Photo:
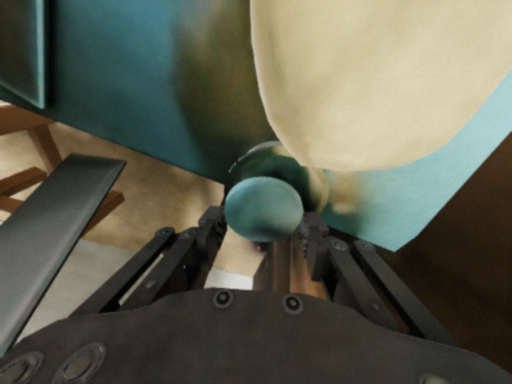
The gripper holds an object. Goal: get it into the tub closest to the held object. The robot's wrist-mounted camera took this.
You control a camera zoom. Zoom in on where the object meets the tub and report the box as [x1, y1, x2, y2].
[160, 70, 380, 290]
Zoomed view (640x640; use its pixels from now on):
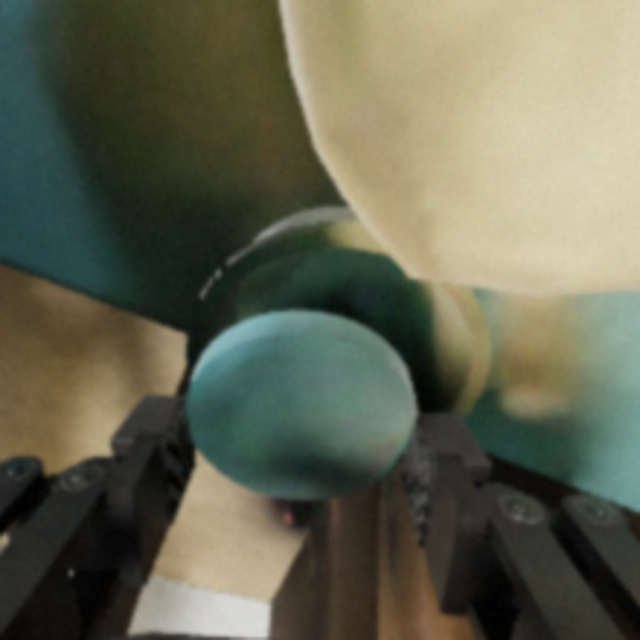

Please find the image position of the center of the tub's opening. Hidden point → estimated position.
[332, 371]

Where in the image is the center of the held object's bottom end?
[300, 395]

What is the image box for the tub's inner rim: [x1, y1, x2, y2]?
[203, 247, 472, 461]

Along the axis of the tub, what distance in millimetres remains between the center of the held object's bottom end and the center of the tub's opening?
17.3 mm

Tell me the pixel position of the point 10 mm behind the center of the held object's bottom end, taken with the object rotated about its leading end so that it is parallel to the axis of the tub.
[298, 430]

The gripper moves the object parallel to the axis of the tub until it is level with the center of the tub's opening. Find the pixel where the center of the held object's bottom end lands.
[304, 346]

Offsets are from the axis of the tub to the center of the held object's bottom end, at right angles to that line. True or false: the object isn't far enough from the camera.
True

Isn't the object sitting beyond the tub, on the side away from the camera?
No

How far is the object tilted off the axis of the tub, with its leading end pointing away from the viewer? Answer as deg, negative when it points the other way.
-2
